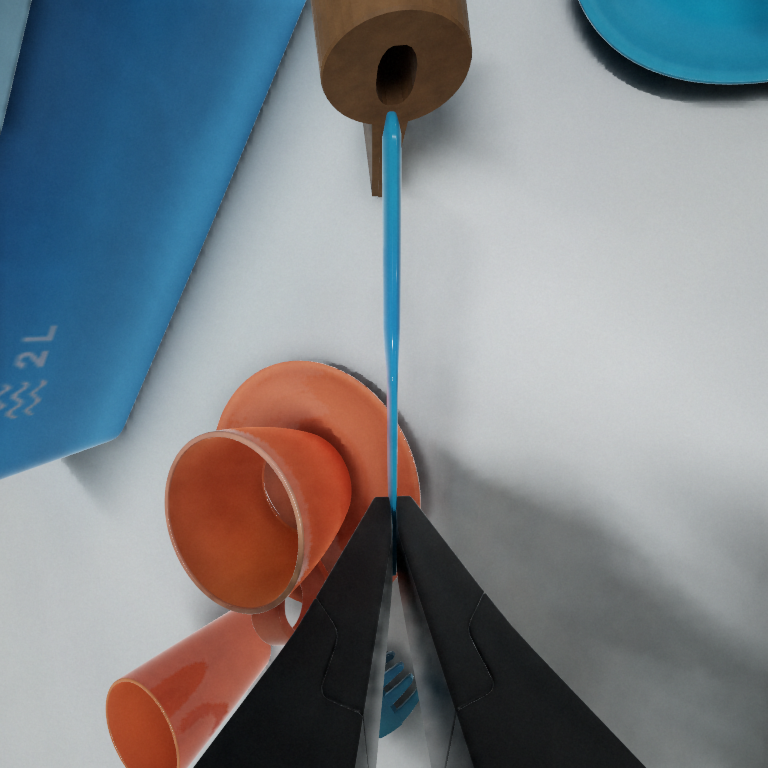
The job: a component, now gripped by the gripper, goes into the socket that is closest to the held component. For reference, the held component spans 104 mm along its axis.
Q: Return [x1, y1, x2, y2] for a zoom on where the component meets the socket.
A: [140, 0, 610, 470]
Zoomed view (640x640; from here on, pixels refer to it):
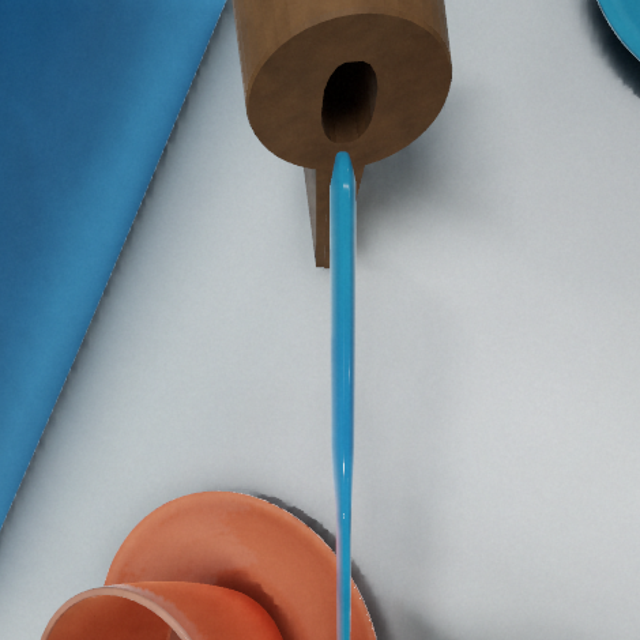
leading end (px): [342, 156]
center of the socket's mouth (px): [348, 106]
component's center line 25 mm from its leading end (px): [342, 330]
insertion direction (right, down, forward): [-0.13, -0.99, -0.03]
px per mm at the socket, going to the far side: 4.6

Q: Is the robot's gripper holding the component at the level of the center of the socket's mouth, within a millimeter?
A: no
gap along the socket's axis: 10.3 mm
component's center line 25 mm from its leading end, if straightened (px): [362, 321]
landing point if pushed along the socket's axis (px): [333, 87]

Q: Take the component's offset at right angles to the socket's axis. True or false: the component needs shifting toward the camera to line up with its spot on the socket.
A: False

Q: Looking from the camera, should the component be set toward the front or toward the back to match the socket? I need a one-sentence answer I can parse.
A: It should be set toward the back.

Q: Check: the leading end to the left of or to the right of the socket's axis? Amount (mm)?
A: left, 1.9 mm

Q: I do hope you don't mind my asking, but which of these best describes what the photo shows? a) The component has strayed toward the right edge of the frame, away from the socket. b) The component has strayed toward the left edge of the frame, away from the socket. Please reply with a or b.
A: b

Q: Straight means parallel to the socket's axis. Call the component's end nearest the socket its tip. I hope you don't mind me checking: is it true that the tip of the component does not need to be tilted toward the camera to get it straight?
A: Yes

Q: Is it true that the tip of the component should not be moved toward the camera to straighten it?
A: Yes

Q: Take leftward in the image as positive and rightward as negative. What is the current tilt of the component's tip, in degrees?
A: -8°
